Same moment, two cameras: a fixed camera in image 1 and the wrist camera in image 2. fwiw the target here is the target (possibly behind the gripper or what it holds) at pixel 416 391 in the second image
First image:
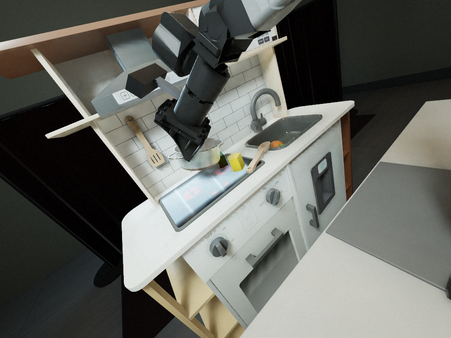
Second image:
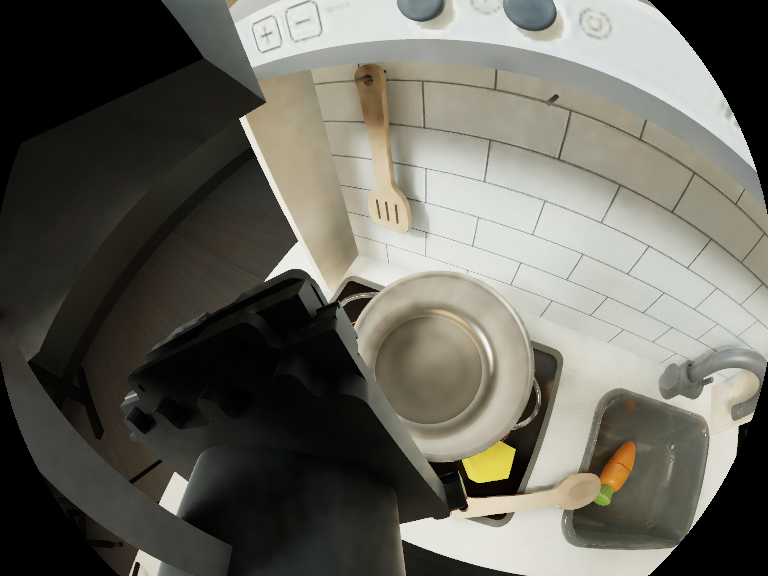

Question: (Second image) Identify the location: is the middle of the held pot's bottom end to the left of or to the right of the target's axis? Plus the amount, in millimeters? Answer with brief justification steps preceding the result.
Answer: Leading end at (430, 369), target at (416, 391)
Gap along the axis ≈ 57.1 mm
Pushed straight on, it lands at (428, 386)
Its miss has a component of 11.7 px to the right
Scale that way ≈ 1.02 px/mm
Offset = 11.7 / 1.02 = 11.5 mm
Answer: right, 11.5 mm
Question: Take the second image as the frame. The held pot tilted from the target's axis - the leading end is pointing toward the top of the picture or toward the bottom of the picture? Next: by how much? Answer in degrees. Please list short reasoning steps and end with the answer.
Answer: Leading end at (430, 369)
50 mm back along its center line: (447, 362)
If it were straight, that would be at (433, 346)
The difference has a component of 16.6 px toward the bottom of the picture
At about 1.53 px/mm, that's 16.6 / 1.53 = 10.8 mm
Its upper end leans asin(10.8 / 50) = 12° that way, so its leading end points toward the top of the picture
Answer: up, 12°
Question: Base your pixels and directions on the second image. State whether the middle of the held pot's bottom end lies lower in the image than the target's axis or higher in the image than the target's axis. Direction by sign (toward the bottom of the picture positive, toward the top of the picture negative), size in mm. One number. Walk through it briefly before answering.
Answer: Leading end at (430, 369), target at (416, 391)
Gap along the axis ≈ 57.1 mm
Pushed straight on, it lands at (428, 386)
Its miss has a component of 4.5 px toward the top of the picture
Scale that way ≈ 0.98 px/mm
Offset = 4.5 / 0.98 = 4.6 mm
Answer: -4.6
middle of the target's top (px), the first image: (208, 181)
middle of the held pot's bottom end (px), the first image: (200, 162)
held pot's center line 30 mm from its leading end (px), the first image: (198, 152)
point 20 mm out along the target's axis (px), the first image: (205, 176)
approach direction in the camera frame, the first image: [0.38, 0.81, 0.44]
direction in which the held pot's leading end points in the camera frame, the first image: [0.12, 0.89, 0.43]
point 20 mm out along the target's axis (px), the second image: (416, 386)
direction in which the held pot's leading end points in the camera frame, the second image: [-0.04, 0.37, 0.93]
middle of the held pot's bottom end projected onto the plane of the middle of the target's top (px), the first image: (209, 179)
